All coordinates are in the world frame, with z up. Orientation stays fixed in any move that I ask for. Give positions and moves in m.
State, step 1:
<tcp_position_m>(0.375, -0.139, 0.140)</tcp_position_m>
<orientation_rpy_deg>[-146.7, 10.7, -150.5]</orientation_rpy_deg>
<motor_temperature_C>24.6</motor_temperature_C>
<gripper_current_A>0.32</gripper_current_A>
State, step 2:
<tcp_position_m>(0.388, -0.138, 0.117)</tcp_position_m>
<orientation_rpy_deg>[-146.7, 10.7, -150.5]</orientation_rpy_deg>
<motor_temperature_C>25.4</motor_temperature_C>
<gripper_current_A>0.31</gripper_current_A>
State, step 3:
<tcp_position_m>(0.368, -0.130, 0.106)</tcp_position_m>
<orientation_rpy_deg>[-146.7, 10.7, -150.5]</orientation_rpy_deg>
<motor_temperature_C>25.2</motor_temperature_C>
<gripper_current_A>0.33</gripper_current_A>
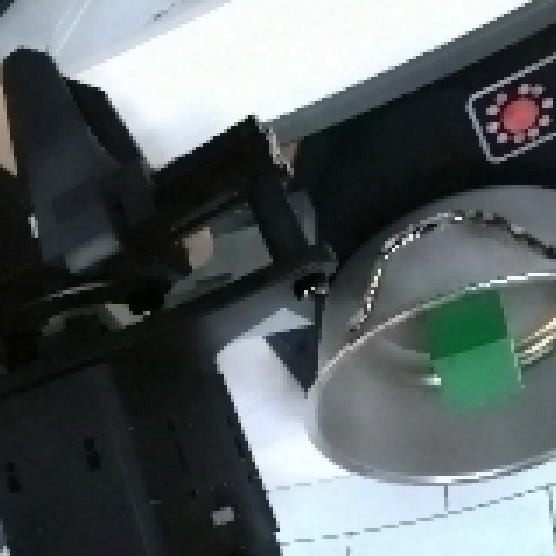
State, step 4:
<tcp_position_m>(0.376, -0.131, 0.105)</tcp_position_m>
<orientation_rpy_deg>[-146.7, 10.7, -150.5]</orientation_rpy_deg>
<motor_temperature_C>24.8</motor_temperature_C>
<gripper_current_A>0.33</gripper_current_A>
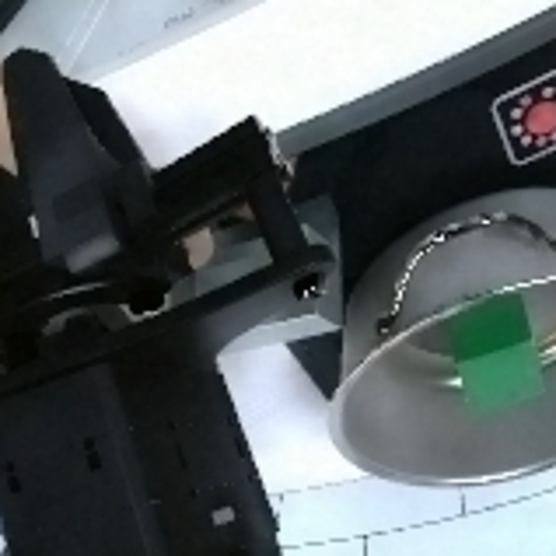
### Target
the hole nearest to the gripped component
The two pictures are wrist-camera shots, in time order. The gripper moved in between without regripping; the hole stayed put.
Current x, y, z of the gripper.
(0.376, -0.131, 0.105)

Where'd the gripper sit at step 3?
(0.368, -0.130, 0.106)

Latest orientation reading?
[-146.7, 10.7, -150.5]
